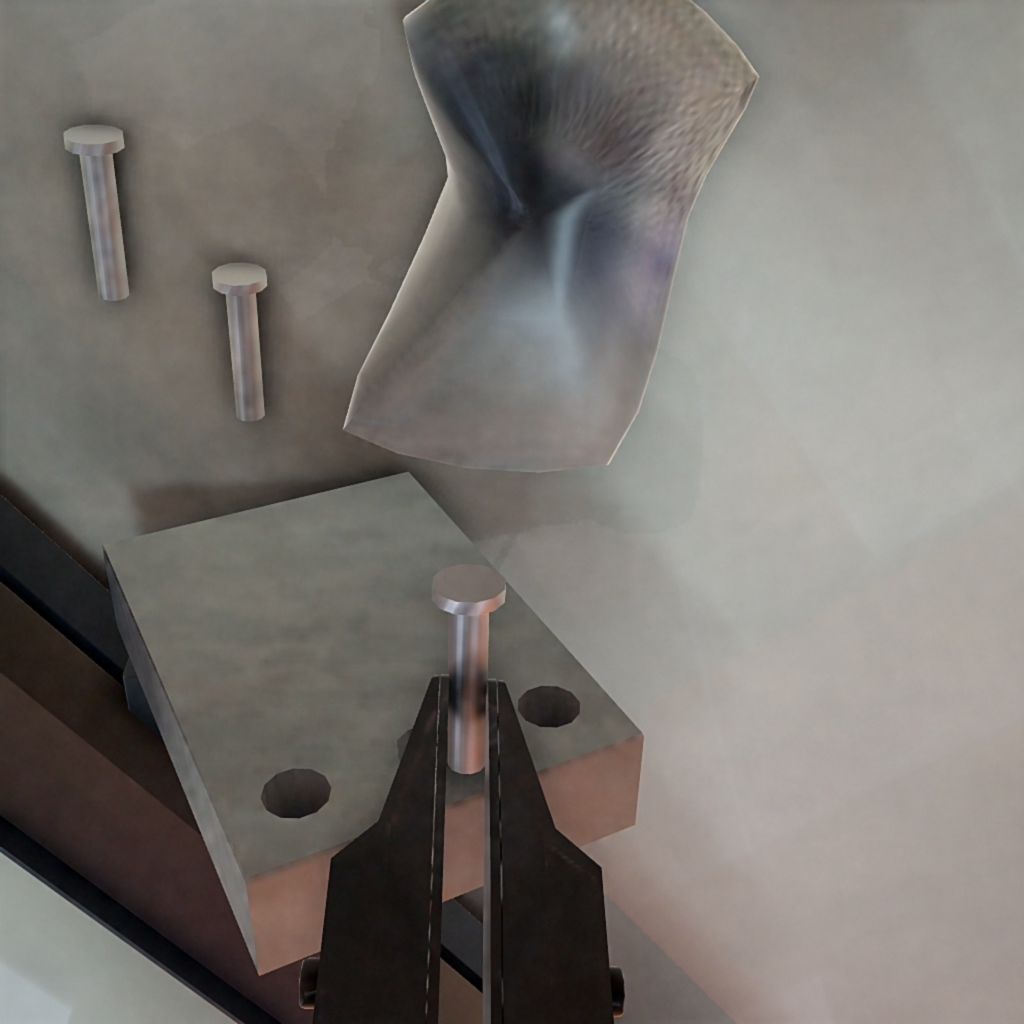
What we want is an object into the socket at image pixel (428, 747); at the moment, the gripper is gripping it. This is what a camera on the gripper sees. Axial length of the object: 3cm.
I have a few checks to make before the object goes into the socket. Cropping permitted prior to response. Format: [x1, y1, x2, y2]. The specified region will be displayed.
[250, 600, 570, 920]
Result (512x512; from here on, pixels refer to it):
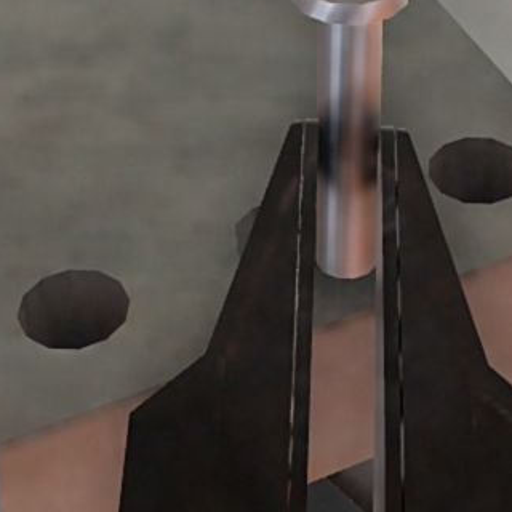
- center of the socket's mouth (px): [285, 236]
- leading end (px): [347, 258]
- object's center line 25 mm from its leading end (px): [349, 23]
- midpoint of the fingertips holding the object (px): [349, 121]
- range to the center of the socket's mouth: 18.2 cm
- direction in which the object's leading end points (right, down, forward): [-0.03, 0.88, 0.47]
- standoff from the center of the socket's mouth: 2.4 mm
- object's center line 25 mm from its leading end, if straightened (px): [346, 35]
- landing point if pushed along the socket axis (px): [347, 278]
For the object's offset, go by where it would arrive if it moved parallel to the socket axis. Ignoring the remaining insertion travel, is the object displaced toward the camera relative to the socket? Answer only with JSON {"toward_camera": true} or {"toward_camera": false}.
{"toward_camera": true}
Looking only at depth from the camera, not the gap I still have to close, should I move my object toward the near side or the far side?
Toward the far side.
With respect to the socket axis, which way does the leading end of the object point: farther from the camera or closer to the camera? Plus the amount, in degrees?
closer, 4 degrees
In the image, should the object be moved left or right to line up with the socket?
Left
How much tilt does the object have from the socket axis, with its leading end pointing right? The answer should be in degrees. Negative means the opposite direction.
-1
